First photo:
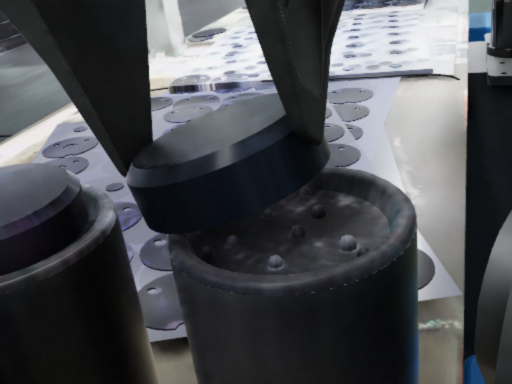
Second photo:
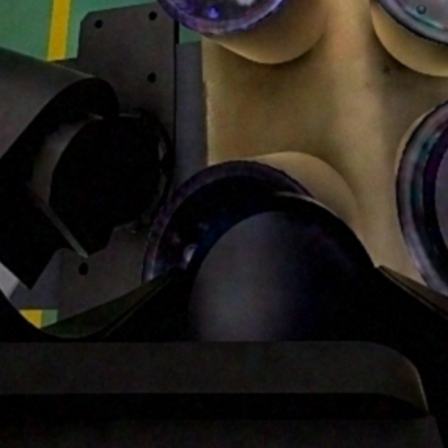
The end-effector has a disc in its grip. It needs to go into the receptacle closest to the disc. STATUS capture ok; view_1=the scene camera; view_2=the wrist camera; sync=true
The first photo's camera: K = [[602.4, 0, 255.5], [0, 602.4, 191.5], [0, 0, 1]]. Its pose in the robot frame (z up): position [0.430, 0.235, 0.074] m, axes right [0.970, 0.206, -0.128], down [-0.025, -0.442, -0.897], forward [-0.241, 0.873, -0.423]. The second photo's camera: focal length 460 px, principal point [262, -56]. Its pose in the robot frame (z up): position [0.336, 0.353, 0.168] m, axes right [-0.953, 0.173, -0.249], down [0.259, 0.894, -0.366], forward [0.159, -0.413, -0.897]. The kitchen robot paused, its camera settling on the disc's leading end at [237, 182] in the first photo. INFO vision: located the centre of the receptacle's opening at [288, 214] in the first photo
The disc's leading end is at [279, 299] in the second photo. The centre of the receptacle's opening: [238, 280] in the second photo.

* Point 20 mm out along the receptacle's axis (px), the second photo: [217, 300]
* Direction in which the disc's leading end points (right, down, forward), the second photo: [0.00, 0.40, 0.92]
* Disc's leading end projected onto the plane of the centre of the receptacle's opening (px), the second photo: [285, 290]
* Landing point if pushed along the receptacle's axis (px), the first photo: [241, 208]
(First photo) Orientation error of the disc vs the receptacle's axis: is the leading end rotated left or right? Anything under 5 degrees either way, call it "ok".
Right
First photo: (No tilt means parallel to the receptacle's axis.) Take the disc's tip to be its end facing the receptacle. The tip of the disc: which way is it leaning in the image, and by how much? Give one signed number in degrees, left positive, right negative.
-13.3°
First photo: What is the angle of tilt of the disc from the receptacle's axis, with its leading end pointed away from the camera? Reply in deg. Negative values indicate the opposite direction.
-5.1
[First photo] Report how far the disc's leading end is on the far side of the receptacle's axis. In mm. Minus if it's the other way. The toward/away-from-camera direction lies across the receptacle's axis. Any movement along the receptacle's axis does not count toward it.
8.3
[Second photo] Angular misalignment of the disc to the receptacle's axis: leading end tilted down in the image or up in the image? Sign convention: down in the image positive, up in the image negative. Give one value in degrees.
1.1
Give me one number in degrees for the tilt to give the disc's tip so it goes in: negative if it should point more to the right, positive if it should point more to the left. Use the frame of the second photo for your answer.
-14.2°
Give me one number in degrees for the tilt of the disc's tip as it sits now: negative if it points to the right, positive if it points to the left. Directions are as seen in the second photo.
+14.2°
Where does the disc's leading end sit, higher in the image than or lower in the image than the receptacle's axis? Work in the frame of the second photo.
Lower
